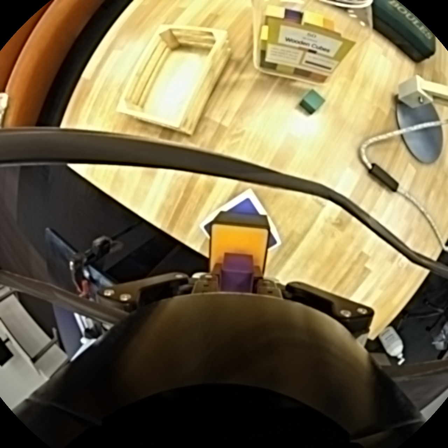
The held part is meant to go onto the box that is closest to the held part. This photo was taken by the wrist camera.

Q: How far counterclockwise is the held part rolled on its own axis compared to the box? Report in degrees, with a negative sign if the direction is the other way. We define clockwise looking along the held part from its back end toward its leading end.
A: -2
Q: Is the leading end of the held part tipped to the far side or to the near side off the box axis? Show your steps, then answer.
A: Leading end at (237,264)
20 mm back along its center line: (236,279)
If it were straight, that would be at (235,275)
The difference has a component of 3.4 px to the far side
At about 1.06 px/mm, that's 3.4 / 1.06 = 3.2 mm
Its back end leans asin(3.2 / 20) = 9° that way, so its leading end points to the near side
Final answer: Near side
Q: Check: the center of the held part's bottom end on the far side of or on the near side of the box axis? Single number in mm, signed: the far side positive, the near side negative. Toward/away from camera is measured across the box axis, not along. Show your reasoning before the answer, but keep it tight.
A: Leading end at (237,264), box at (237,252)
Gap along the axis ≈ 5.9 mm
Pushed straight on, it lands at (237,261)
Its miss has a component of 8.8 px to the far side
Scale that way ≈ 0.99 px/mm
Offset = 8.8 / 0.99 = 8.9 mm
Final answer: +8.9
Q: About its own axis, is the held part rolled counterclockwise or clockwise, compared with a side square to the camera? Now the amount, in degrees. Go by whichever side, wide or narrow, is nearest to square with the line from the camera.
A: 4° clockwise
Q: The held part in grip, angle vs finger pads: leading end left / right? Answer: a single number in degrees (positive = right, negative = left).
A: -1
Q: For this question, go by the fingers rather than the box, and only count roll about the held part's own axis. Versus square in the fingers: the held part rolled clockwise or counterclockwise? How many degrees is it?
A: 2° clockwise
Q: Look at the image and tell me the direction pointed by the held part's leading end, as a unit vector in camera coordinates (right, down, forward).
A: [0.08, -0.42, 0.91]
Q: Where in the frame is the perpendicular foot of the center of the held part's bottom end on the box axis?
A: (237,255)
